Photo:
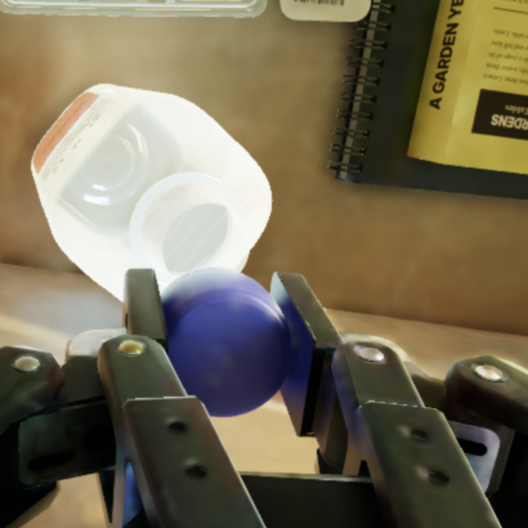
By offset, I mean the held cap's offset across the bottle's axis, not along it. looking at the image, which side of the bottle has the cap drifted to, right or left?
left
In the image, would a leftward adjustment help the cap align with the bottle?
No
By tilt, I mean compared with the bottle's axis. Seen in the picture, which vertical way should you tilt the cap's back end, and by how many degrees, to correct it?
Down, 3°
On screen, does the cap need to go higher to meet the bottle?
Yes
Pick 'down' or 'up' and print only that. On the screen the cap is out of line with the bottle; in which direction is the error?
down
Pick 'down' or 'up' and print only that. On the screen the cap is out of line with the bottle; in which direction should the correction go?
up
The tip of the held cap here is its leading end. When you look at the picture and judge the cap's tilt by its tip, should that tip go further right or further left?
The tip should go further left.
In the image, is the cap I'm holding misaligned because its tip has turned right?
Yes
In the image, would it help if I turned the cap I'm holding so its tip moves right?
No
